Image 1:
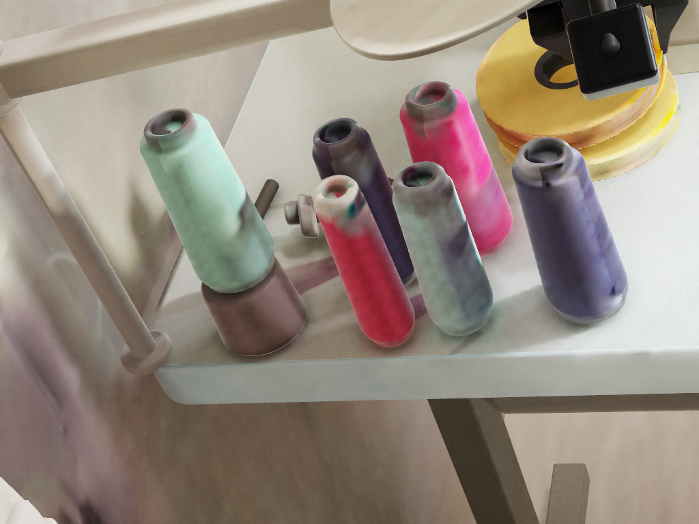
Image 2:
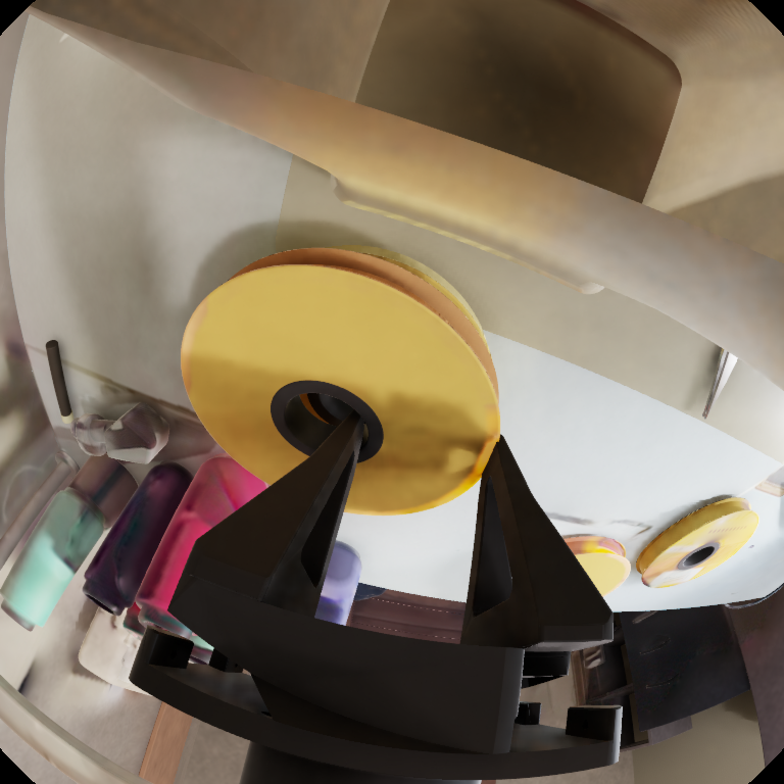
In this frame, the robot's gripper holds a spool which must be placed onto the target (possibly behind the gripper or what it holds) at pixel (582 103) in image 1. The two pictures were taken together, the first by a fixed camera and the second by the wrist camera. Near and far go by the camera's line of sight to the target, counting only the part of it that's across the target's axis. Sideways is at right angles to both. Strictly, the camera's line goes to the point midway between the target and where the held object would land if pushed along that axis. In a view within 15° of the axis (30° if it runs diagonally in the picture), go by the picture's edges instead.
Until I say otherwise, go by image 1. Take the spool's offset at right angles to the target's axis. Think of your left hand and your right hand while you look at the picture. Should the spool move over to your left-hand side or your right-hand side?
It should move over to the right-hand side.

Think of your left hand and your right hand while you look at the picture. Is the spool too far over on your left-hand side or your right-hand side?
It's too far over on the left-hand side.

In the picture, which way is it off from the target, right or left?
left

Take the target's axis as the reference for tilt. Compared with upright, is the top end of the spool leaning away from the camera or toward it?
toward

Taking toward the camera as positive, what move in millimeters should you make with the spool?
7 mm

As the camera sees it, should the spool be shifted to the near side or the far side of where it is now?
the near side

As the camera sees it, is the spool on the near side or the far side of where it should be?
the far side

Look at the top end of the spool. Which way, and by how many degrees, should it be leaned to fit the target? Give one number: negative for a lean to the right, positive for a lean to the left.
-4°
